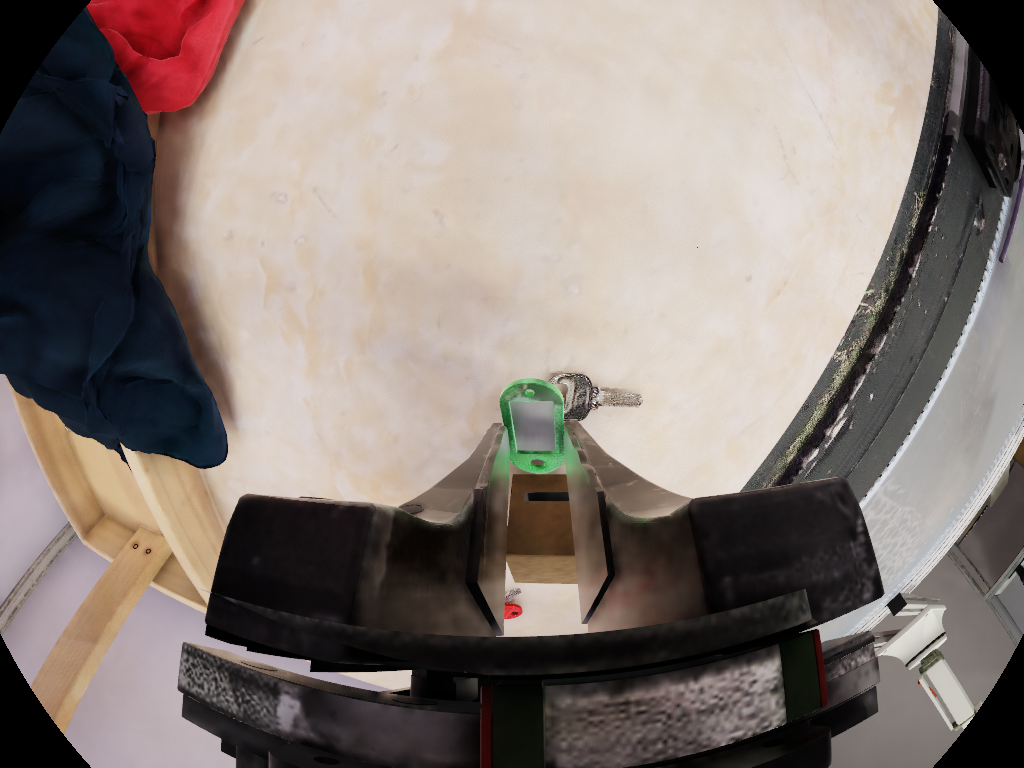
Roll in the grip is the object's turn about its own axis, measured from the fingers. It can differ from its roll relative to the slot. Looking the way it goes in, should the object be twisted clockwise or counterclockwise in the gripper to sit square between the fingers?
It should be twisted counterclockwise in the gripper.
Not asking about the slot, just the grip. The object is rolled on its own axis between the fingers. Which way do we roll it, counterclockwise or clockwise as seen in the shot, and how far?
Counterclockwise, 7°
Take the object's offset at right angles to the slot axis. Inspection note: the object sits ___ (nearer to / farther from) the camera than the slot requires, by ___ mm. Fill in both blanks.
Farther from, 3.6 mm
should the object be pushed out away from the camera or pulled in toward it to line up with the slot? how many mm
pulled in toward the camera, 3.6 mm
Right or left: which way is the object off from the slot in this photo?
It's off to the left.
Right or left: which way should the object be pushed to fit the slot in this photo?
It should be pushed to the right.
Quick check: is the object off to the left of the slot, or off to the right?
It's off to the left.
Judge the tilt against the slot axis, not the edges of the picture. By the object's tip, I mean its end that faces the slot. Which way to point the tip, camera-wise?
Away from the camera.
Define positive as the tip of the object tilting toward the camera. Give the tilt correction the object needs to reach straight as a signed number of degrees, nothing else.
-4
